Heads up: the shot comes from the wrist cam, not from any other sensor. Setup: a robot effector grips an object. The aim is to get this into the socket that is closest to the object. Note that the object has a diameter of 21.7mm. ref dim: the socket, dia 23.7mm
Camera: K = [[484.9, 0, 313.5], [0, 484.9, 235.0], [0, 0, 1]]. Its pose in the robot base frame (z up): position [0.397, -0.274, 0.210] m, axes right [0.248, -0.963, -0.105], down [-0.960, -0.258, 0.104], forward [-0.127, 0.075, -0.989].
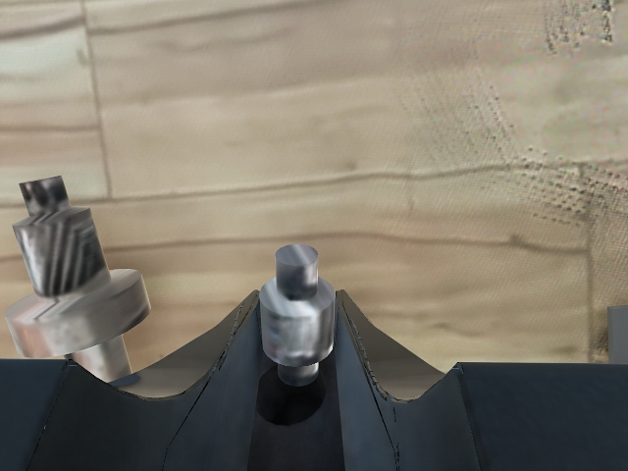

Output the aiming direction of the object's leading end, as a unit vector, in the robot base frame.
[-0.91, -0.19, -0.37]
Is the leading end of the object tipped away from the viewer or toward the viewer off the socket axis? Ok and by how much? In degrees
Toward, 7 deg
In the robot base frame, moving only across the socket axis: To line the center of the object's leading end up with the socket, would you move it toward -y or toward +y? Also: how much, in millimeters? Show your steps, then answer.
Move to the right ≈ -4.6 mm, along [0.54, -0.79, -0.27]
Move away from the viewer ≈ -2.3 mm, along [0.34, 0.51, -0.79]
y: -4.6 × -0.79 + -2.3 × 0.51 = 2.5 mm
=> +y, 2.5 mm
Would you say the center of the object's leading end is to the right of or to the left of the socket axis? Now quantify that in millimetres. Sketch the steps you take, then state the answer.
Leading end at (298, 371), socket at (289, 390)
Gap along the axis ≈ 4.5 mm
Pushed straight in, it lands at (301, 379)
Its miss has a component of 14.5 px to the right
Scale that way ≈ 3.13 px/mm
Offset = 14.5 / 3.13 = 4.6 mm
=> Right, 4.6 mm
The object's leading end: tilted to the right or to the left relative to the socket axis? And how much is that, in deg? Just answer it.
Left, 14 deg
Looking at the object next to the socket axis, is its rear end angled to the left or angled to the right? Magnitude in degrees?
Right, 14 deg
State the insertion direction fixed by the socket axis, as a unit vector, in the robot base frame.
[-0.77, -0.34, -0.55]
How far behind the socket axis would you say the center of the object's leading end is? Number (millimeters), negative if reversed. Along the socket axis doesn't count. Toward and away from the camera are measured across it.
2.3
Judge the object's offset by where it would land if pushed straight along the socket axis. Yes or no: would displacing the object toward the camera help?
Yes
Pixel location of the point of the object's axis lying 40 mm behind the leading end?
(296, 264)
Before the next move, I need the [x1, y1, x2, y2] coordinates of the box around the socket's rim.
[253, 359, 326, 425]
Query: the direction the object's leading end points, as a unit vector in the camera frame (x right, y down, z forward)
[0.00, 0.88, 0.47]
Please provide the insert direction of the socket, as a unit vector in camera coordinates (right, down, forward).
[0.19, 0.77, 0.61]
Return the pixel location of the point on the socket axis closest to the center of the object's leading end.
(286, 382)
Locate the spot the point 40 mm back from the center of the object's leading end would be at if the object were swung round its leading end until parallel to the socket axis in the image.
(267, 283)
